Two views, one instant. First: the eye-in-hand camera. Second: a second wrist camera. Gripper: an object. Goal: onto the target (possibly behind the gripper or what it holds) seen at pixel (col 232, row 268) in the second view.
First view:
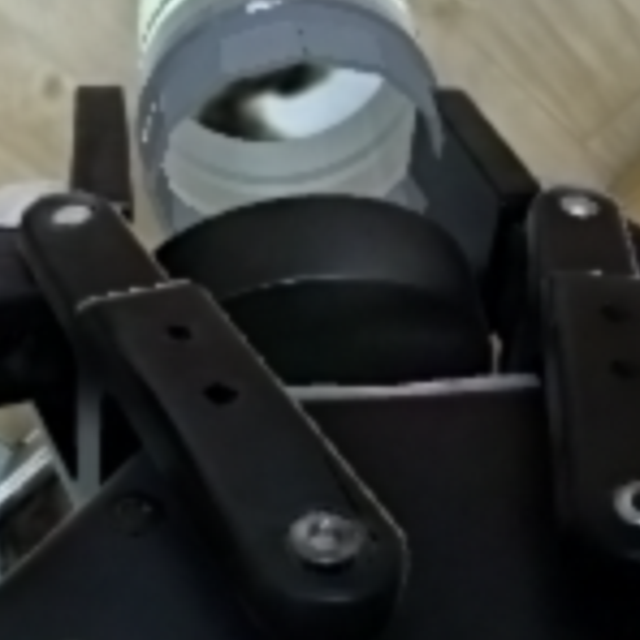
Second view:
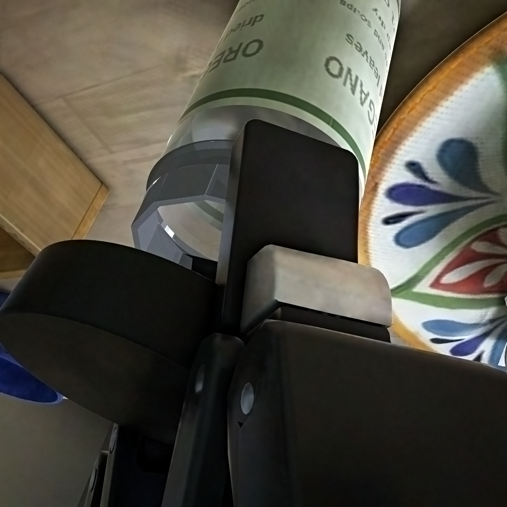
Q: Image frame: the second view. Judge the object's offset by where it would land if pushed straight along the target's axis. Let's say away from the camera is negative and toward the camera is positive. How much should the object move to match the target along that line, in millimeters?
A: -3.0 mm
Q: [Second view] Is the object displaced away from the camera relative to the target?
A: No
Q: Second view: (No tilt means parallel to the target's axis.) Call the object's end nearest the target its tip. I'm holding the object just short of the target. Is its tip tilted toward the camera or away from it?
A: Toward the camera.
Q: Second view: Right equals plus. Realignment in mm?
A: 9.0 mm
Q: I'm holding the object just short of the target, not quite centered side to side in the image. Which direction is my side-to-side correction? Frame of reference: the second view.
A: Rightward.
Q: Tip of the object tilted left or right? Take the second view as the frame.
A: Right
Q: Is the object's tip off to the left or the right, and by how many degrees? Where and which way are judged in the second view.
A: The right, 5.0°
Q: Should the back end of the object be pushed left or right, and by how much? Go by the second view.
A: Right, 5.0°
